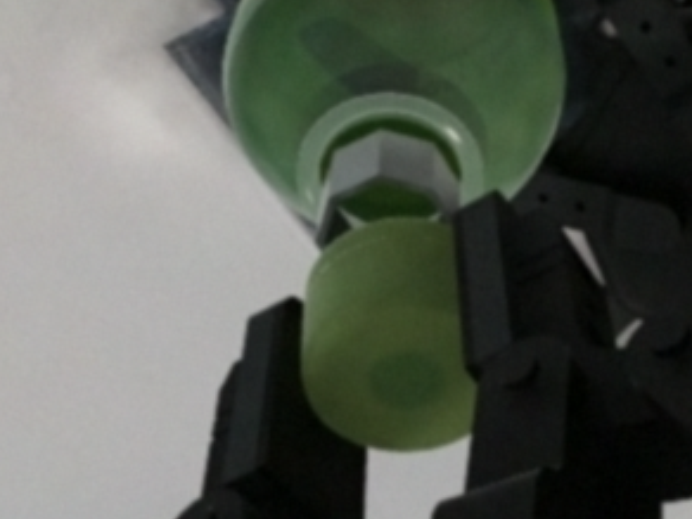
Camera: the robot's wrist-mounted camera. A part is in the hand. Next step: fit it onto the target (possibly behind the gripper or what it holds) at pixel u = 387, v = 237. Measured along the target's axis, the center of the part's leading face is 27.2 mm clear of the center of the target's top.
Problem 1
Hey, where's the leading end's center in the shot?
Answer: [405, 299]
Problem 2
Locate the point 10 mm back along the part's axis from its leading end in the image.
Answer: [406, 343]
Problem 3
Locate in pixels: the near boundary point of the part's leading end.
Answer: [409, 217]
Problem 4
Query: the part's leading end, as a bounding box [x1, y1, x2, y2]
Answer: [305, 217, 504, 375]
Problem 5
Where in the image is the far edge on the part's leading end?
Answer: [402, 375]
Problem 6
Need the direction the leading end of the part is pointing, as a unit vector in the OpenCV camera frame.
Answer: [-0.08, -0.59, 0.80]
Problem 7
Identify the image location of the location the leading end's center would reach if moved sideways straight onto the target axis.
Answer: [382, 338]
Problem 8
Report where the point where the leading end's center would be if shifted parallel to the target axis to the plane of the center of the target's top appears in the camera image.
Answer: [408, 200]
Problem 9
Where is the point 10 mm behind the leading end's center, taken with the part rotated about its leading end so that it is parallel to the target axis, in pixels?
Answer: [404, 342]
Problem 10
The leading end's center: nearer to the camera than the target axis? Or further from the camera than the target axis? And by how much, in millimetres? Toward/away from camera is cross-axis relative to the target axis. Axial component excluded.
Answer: 7.3 mm nearer
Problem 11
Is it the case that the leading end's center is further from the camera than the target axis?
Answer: no
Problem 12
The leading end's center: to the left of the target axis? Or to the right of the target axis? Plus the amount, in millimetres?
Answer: 3.2 mm right
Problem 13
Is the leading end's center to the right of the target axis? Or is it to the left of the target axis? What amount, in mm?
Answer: 3.2 mm right
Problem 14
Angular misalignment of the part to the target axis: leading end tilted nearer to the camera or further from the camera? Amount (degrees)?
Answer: 1° nearer
